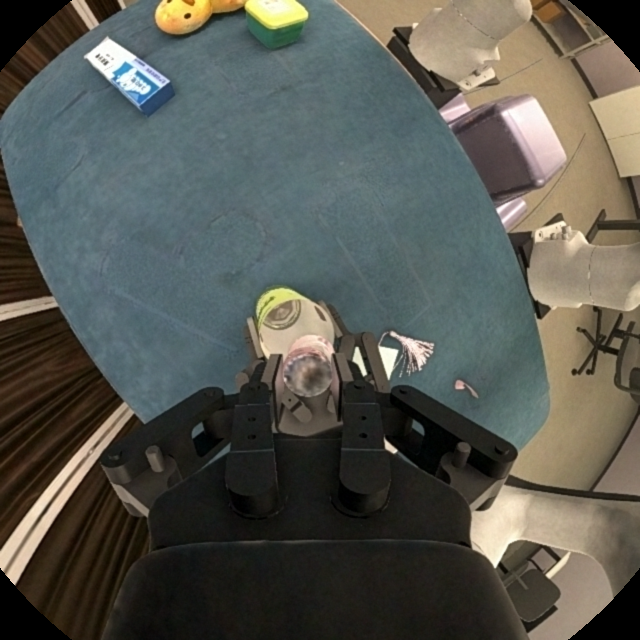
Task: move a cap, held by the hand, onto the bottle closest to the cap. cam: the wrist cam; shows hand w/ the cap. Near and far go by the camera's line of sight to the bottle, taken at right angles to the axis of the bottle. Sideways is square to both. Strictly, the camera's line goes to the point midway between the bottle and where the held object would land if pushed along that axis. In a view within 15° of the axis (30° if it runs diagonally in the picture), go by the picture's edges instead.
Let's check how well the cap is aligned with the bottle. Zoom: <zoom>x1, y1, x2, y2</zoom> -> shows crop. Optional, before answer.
<zoom>240, 310, 340, 410</zoom>
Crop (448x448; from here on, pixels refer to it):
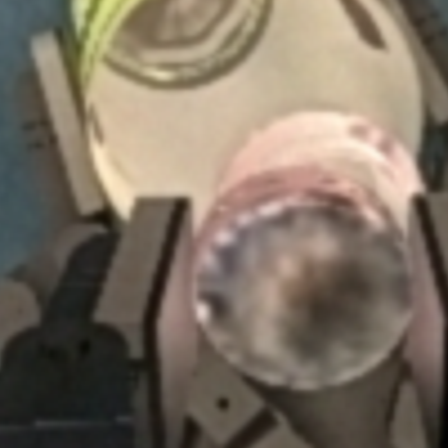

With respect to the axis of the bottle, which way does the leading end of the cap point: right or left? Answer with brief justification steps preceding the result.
Leading end at (300, 267)
10 mm back along its center line: (300, 302)
If it were straight, that would be at (312, 294)
The difference has a component of 14.3 px left
At about 8.19 px/mm, that's 14.3 / 8.19 = 1.7 mm
Its back end leans asin(1.7 / 10) = 10° that way, so its leading end points right
=> right

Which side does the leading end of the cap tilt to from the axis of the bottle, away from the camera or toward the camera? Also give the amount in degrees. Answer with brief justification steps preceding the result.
Leading end at (300, 267)
10 mm back along its center line: (300, 302)
If it were straight, that would be at (312, 294)
The difference has a component of 2.2 px away from the camera
At about 7.53 px/mm, that's 2.2 / 7.53 = 0.3 mm
Its back end leans asin(0.3 / 10) = 2° that way, so its leading end points toward the camera
=> toward, 2°
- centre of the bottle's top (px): (332, 232)
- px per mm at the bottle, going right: 7.2
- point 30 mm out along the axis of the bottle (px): (375, 311)
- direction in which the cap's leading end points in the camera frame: [-0.04, -0.27, 0.96]
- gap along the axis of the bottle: 12.7 mm
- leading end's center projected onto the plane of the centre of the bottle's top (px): (287, 236)
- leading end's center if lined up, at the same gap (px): (348, 262)
